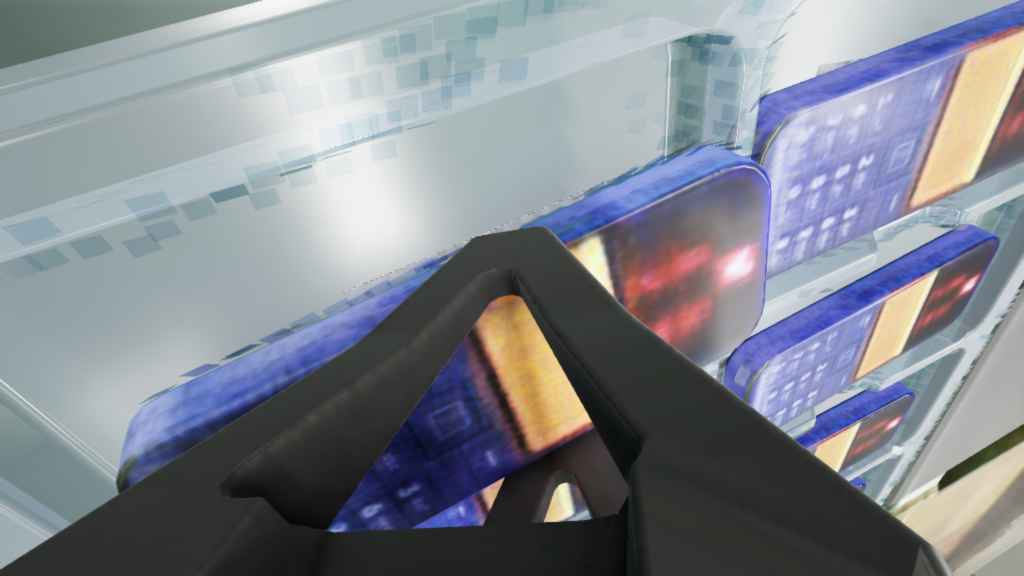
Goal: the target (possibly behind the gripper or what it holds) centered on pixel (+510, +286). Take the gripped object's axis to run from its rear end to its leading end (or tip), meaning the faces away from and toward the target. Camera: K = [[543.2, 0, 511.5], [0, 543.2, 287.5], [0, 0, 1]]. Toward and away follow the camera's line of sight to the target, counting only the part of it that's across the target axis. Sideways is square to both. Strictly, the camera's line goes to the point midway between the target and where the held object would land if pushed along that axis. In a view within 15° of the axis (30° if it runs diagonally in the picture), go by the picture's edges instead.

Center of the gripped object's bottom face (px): (514, 325)
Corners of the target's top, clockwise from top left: (341, 292), (633, 169), (637, 281), (396, 394)
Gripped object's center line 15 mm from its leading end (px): (544, 367)
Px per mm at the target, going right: 4.0
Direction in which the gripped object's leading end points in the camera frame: [-0.40, -0.50, 0.77]
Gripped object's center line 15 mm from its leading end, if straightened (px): (544, 371)
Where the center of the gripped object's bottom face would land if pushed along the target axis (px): (485, 282)
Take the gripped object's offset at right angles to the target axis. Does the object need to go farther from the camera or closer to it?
Farther from the camera, by 6 mm.
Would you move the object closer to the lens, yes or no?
No
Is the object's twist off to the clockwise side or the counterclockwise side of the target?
counterclockwise
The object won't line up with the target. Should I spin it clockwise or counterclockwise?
Spin it 2° clockwise.
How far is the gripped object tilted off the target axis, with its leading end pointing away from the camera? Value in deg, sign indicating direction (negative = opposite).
4
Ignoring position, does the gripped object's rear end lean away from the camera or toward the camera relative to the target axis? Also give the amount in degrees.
Toward, 4°
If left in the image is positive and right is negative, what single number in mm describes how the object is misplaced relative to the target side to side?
+4 mm
